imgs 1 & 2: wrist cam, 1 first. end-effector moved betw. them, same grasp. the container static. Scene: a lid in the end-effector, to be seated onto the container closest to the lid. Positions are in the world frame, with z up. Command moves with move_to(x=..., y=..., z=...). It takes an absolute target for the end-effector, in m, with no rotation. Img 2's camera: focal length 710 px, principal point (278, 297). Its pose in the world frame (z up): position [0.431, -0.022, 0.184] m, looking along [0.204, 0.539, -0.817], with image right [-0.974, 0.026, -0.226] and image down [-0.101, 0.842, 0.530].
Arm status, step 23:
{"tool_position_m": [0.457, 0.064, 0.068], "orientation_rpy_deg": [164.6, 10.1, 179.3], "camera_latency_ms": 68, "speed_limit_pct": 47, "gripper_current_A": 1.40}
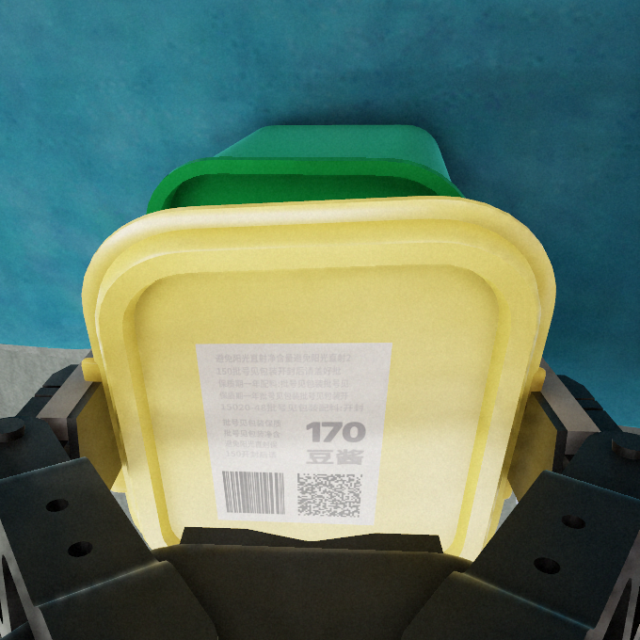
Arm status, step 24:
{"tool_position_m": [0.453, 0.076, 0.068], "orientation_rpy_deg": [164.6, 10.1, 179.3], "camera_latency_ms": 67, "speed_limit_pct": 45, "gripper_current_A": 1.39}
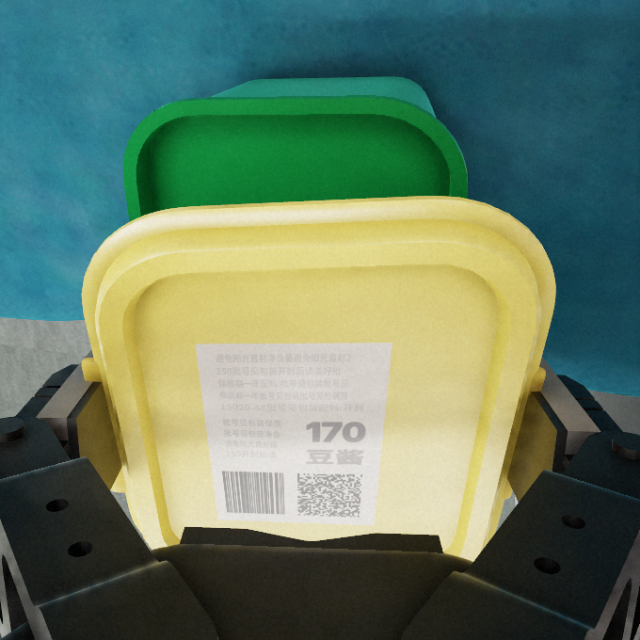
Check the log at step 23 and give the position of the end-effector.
[0.457, 0.064, 0.068]

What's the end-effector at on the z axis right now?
0.068

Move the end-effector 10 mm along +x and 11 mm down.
move_to(x=0.463, y=0.076, z=0.057)

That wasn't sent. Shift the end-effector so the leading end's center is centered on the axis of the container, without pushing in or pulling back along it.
move_to(x=0.465, y=0.073, z=0.068)
